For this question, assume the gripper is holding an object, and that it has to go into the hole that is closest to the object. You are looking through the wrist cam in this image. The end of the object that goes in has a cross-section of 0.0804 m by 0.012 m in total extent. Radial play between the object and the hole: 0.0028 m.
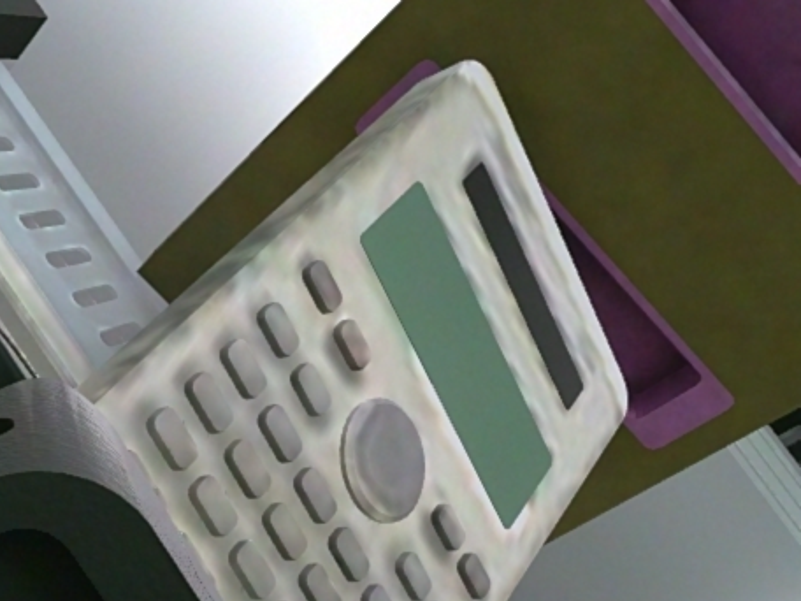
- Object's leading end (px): (536, 243)
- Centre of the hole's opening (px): (546, 266)
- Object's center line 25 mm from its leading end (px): (485, 304)
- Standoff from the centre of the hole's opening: 1.81 cm
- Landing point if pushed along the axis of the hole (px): (541, 212)
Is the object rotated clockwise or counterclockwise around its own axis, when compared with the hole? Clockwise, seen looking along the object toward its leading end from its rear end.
Clockwise
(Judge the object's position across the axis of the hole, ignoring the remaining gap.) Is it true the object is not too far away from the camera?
Yes
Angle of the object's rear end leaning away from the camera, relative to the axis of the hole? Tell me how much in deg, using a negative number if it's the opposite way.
8
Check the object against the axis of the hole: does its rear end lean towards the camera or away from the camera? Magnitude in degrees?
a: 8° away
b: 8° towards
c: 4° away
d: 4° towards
a
